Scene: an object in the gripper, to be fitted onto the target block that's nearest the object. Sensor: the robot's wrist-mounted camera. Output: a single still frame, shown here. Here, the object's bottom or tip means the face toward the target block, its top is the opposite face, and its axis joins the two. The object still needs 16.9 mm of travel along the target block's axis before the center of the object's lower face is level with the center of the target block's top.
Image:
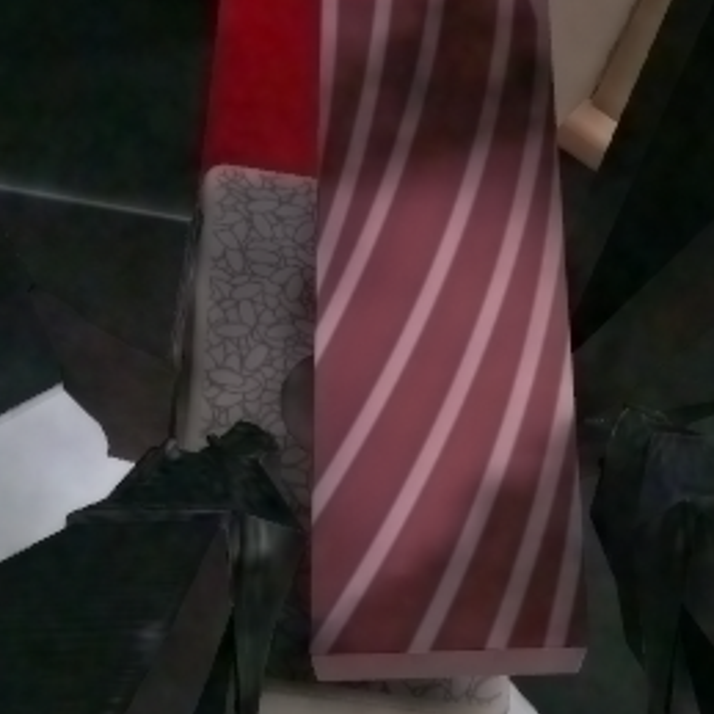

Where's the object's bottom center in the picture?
(441, 329)
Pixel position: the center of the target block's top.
(352, 401)
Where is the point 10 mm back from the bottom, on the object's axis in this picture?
(442, 280)
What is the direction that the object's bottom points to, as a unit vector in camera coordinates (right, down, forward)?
[0.04, 0.40, 0.92]
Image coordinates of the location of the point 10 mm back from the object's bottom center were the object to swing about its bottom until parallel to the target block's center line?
(469, 270)
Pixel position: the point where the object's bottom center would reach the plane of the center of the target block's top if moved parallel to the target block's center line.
(400, 416)
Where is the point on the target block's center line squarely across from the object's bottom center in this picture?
(389, 312)
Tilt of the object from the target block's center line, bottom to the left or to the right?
Right
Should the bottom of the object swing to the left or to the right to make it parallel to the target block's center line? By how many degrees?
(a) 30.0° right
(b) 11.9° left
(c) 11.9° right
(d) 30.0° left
b
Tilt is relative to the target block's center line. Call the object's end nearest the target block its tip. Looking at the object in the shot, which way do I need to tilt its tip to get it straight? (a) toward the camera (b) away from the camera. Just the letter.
a
